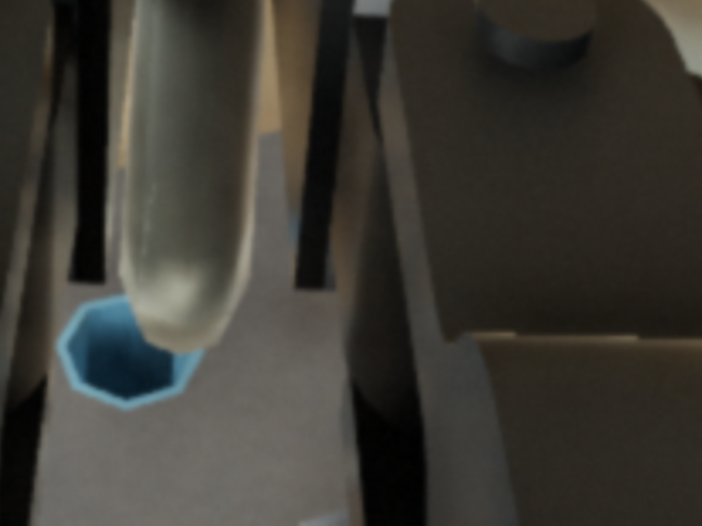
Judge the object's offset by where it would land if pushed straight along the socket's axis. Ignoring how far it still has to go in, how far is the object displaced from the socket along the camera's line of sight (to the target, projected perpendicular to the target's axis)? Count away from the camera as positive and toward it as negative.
-4.5 mm
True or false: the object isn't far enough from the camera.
True
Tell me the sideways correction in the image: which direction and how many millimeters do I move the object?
Left, 4.3 mm
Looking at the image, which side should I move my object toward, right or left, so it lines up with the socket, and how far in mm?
Left, 4.3 mm
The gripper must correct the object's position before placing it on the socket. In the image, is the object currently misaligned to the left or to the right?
To the right
